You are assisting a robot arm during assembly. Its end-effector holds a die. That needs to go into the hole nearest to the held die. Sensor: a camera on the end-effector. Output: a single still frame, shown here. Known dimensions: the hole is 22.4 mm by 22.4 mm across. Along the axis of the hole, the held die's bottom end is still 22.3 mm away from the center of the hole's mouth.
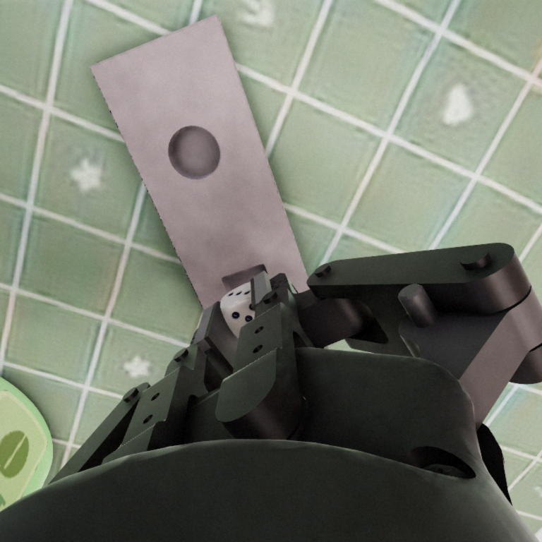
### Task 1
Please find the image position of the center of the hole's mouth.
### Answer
(250, 290)

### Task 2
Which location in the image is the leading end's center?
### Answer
(247, 302)

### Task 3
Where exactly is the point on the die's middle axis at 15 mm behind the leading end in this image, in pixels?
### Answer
(248, 316)

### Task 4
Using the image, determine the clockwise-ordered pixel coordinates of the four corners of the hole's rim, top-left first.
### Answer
(220, 277), (263, 263), (278, 302), (237, 315)

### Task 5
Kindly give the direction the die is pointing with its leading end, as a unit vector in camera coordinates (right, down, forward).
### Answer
[-0.08, -0.30, 0.95]

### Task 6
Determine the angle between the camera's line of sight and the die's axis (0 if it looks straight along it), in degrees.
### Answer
22°

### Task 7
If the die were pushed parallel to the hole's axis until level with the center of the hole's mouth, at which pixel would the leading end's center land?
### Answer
(248, 282)

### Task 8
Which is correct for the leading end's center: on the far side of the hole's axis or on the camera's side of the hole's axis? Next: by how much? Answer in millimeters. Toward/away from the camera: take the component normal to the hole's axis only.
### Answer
Camera's side, 4.2 mm

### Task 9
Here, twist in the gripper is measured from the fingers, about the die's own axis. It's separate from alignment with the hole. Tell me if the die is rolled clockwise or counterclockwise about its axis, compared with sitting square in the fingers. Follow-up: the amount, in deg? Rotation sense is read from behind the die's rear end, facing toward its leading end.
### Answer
Clockwise, 7°

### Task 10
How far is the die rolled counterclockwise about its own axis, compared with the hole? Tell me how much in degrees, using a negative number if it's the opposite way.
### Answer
+7

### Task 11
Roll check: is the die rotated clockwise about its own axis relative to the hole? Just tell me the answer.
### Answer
No

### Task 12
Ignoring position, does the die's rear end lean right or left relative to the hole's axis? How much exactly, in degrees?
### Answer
Right, 3°

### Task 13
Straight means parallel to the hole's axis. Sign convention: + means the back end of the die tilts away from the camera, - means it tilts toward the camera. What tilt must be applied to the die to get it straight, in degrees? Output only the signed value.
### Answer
+5

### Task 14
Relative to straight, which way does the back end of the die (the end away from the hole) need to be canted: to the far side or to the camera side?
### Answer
Far side
